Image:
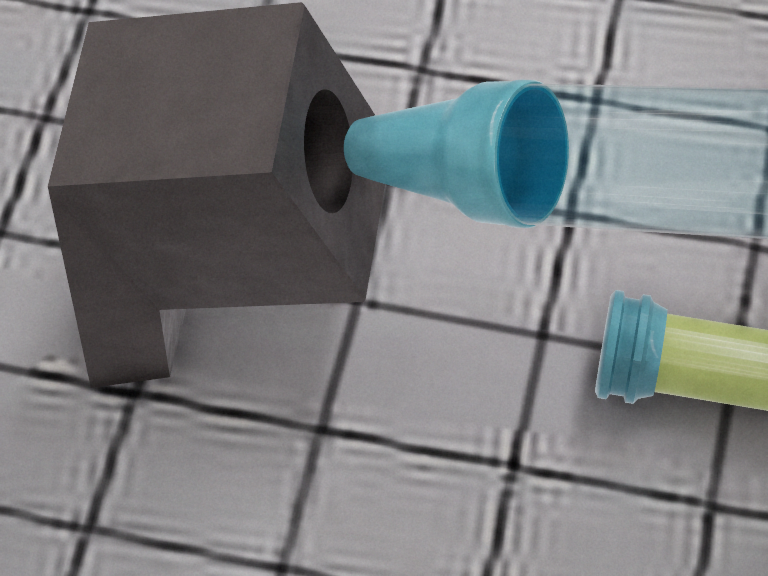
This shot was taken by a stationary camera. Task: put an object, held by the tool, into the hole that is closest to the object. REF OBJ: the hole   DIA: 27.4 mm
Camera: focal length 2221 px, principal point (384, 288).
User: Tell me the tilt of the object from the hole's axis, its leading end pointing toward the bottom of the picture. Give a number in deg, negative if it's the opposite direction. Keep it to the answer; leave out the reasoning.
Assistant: -5
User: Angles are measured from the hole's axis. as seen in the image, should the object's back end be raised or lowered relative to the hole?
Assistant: it should be raised.
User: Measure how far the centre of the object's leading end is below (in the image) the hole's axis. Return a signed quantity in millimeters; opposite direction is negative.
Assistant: -0.5
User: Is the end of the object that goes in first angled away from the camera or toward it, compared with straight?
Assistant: away
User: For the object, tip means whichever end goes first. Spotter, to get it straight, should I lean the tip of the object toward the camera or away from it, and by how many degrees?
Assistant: Toward the camera, 13°
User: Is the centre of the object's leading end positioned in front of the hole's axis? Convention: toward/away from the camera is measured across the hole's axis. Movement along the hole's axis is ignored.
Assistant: No
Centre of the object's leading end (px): (357, 147)
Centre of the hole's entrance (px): (329, 151)
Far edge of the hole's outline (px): (352, 149)
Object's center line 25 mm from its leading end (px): (451, 151)
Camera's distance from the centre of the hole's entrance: 49.2 cm
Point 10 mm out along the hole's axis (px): (371, 148)
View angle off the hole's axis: 67°
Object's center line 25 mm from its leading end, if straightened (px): (462, 140)
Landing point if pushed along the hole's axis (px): (340, 148)
